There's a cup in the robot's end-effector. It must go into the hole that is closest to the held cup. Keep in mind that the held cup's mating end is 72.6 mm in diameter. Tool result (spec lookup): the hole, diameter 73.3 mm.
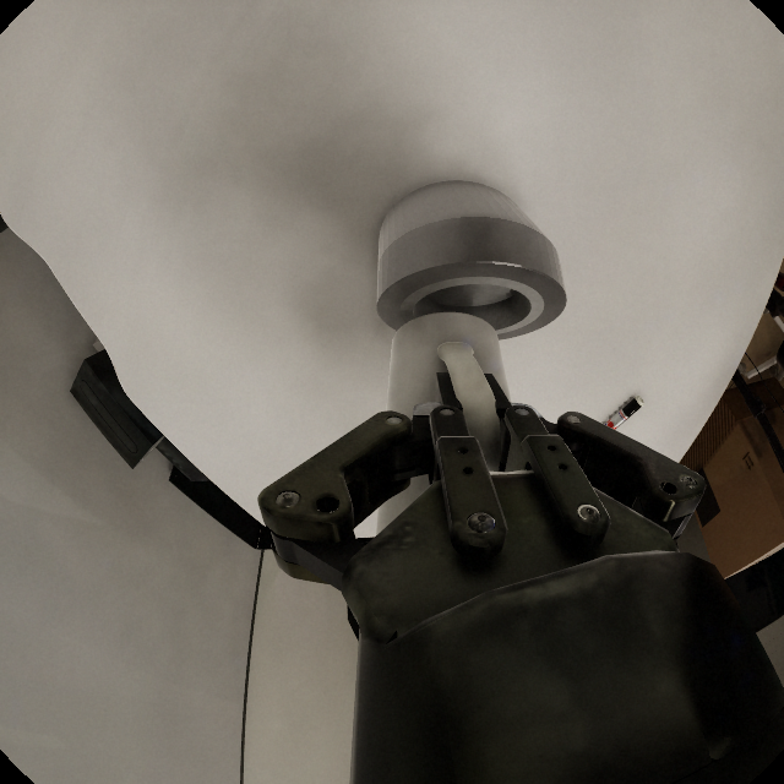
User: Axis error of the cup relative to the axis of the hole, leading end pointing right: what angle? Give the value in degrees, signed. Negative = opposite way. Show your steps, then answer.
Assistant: Leading end at (445, 342)
20 mm back along its center line: (446, 369)
If it were straight, that would be at (445, 372)
The difference has a component of 1.2 px right
At about 1.56 px/mm, that's 1.2 / 1.56 = 0.8 mm
Its tail end leans asin(0.8 / 20) = 2° that way, so its leading end points left
So: -2

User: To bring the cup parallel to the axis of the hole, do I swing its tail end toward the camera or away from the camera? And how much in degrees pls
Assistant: away, 12°

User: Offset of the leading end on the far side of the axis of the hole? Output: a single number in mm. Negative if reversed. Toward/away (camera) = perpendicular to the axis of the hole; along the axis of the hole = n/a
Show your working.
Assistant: Leading end at (445, 342), hole at (472, 312)
Gap along the axis ≈ 12.1 mm
Pushed straight in, it lands at (444, 325)
Its miss has a component of 12.5 px away from the camera
Scale that way ≈ 0.6 px/mm
Offset = 12.5 / 0.6 = 20.8 mm
So: 20.8
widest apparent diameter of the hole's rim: 118 px
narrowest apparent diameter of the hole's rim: 49 px
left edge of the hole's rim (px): (413, 315)
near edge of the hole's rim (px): (473, 284)
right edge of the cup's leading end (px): (497, 339)
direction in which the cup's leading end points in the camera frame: [0.01, -0.91, 0.41]
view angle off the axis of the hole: 66°
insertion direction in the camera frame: [0.01, -0.98, 0.20]
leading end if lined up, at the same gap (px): (473, 330)
